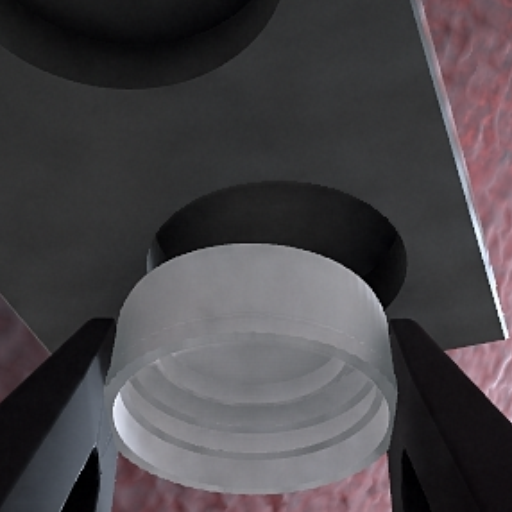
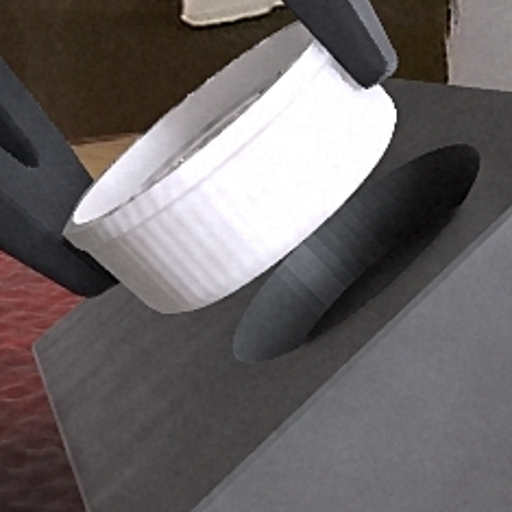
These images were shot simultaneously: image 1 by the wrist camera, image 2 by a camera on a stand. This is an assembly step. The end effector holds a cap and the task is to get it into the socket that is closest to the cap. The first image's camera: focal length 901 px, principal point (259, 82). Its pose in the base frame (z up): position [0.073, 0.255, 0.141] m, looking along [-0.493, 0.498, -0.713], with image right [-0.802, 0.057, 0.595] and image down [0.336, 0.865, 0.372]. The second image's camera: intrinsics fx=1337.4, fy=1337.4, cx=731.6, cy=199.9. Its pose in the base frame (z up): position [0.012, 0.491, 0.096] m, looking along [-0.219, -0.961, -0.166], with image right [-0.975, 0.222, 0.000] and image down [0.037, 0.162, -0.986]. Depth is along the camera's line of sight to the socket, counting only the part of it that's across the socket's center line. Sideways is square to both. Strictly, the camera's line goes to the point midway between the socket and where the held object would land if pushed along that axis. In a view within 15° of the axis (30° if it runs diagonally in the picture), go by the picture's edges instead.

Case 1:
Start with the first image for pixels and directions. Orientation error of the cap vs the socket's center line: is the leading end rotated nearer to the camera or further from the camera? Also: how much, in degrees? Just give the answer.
Further, 0.2 degrees

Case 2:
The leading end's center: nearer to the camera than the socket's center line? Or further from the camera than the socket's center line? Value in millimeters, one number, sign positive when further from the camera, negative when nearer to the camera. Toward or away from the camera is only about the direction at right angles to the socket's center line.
-0.3

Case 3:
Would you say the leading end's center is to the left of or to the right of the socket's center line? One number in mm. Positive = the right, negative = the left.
-3.1
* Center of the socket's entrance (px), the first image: (276, 271)
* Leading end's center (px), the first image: (253, 322)
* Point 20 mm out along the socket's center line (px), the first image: (279, 408)
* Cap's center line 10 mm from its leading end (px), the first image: (251, 393)
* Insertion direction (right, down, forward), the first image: [0.00, -0.64, 0.77]
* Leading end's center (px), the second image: (284, 211)
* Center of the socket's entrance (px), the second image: (356, 247)
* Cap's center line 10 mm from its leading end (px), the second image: (219, 144)
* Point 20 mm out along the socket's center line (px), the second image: (231, 113)
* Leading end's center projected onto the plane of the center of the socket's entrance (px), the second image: (334, 263)
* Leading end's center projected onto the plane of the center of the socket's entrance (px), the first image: (253, 270)
